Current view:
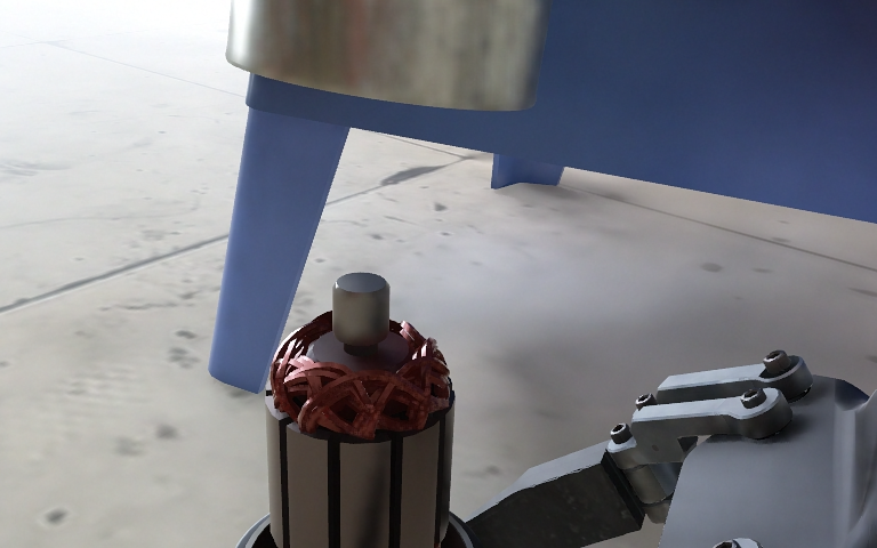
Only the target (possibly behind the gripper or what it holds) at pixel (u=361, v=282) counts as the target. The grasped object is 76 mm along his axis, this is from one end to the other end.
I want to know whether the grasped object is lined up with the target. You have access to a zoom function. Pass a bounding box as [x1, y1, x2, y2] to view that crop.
[120, 0, 600, 480]
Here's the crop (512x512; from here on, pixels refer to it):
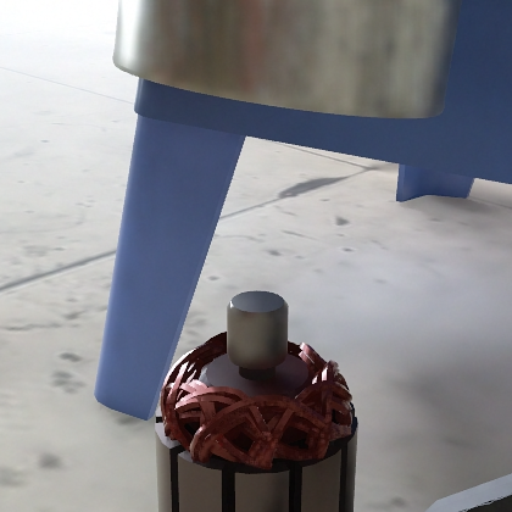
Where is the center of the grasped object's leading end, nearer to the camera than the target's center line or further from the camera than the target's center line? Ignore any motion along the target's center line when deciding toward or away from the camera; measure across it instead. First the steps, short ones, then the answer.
Leading end at [280, 85], target at [257, 301]
Gap along the axis ≈ 39.2 mm
Pushed straight on, it lands at [277, 285]
Its miss has a component of 15.8 px further from the camera
Scale that way ≈ 2.11 px/mm
Offset = 15.8 / 2.11 = 7.5 mm
Final answer: further
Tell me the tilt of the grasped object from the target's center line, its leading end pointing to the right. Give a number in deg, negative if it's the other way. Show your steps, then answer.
Leading end at [280, 85]
10 mm back along its center line: [288, 28]
If it were straight, that would be at [281, 28]
The difference has a component of 6.8 px to the right
At about 5.7 px/mm, that's 6.8 / 5.7 = 1.2 mm
Its top leans asin(1.2 / 10) = 7° that way, so its leading end points to the left
Final answer: -7
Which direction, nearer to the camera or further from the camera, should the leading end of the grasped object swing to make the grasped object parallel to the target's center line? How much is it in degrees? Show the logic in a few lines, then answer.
Leading end at [280, 85]
10 mm back along its center line: [288, 28]
If it were straight, that would be at [281, 28]
The difference has a component of 0.9 px further from the camera
At about 0.93 px/mm, that's 0.9 / 0.93 = 1.0 mm
Its top leans asin(1.0 / 10) = 6° that way, so its leading end points nearer to the camera
Final answer: 6° further
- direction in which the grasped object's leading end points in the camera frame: [-0.15, 0.94, 0.30]
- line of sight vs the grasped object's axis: 84°
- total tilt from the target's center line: 9°
